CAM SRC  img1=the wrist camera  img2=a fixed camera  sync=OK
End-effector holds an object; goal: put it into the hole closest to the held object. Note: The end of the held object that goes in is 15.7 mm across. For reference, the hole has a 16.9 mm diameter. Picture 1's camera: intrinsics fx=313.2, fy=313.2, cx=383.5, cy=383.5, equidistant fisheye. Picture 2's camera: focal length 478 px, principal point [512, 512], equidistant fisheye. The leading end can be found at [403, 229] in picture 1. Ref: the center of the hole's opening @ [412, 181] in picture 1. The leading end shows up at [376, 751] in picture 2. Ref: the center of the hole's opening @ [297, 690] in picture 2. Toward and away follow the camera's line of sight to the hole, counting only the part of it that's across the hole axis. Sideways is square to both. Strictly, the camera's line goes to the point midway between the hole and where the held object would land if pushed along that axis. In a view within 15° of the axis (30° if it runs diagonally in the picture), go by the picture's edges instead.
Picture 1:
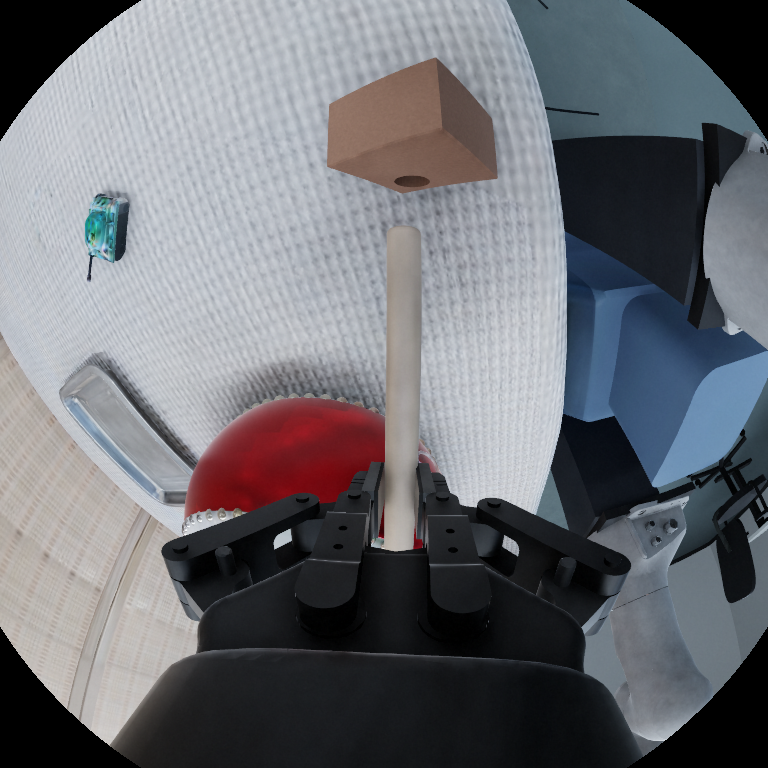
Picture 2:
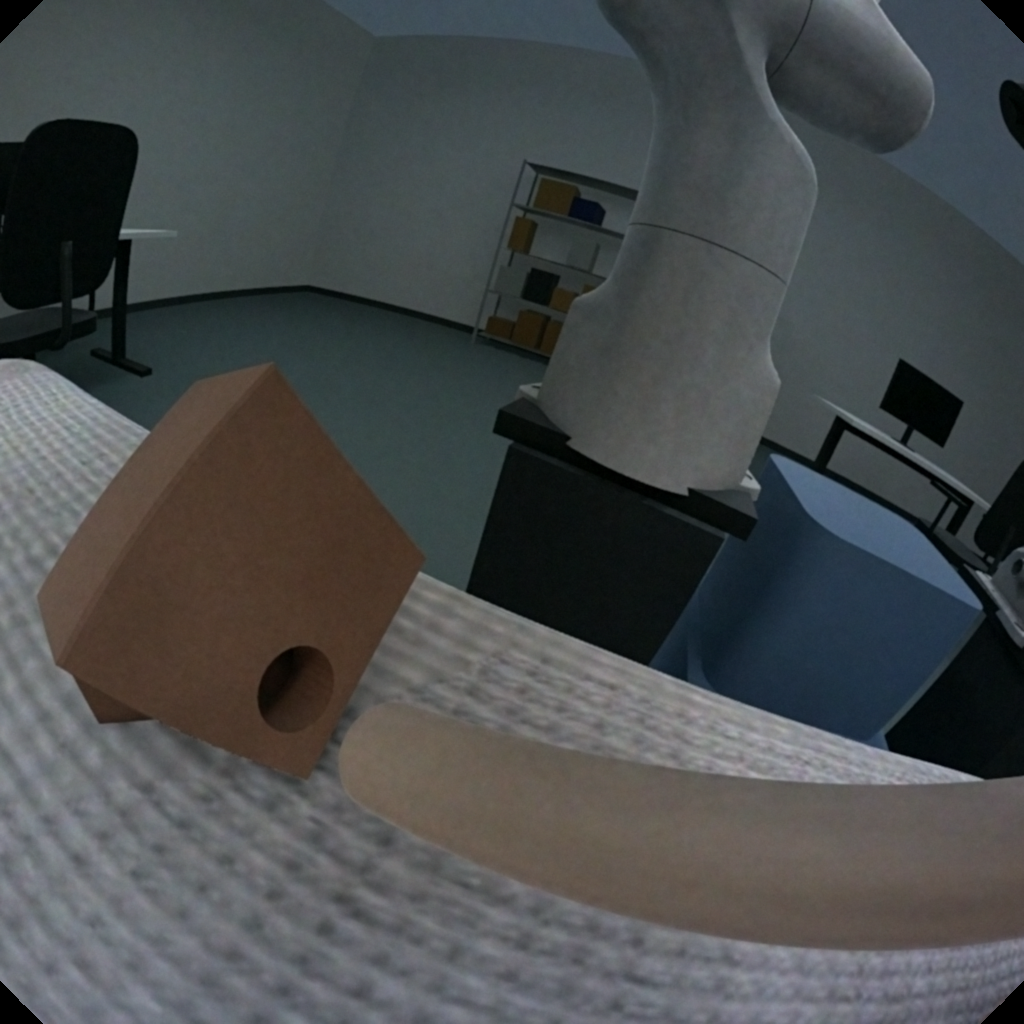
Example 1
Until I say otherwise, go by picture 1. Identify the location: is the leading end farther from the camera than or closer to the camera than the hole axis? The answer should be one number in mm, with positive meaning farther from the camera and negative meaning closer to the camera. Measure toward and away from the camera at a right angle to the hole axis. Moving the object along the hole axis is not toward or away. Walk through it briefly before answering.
Picture 1: leading end at [403, 229], hole at [412, 181]
Picture 2: leading end at [376, 751], hole at [297, 690]
Let g be the gap along the axis, d the offset away from picture 1's camera, and s the offset to the right in picture 1
s ≈ -4.3 mm
In picture 1 it looks 22.4 mm out along the axis: 0.94 g + 0.35 d + 0.01 s = 22.4
In picture 2 it looks 1.7 mm across the axis (down is positive): 0.51 d - 0.86 s = 1.7
Solving: g = 25.3 mm, d = -3.9 mm
=> -3.9
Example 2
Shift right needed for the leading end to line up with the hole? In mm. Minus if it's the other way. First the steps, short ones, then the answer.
Leading end at [403, 229], hole at [412, 181]
Gap along the axis ≈ 25.3 mm
Pushed straight in, it lands at [402, 179]
Its miss has a component of 9.2 px left
Scale that way ≈ 2.15 px/mm
Offset = 9.2 / 2.15 = 4.3 mm
=> +4.3
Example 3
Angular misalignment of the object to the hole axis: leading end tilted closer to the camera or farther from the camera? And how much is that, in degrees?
Farther, 8°
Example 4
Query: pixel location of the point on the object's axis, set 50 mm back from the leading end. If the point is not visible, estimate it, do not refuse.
[403, 337]
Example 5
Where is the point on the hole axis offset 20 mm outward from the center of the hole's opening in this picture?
[412, 220]
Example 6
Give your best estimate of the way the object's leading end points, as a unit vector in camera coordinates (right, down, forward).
[0.00, -0.99, -0.14]
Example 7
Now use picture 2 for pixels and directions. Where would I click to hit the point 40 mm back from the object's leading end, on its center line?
[684, 849]
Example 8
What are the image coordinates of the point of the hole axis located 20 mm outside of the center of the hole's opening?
[376, 737]
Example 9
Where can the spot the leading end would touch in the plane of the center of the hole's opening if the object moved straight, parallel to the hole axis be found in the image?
[272, 685]
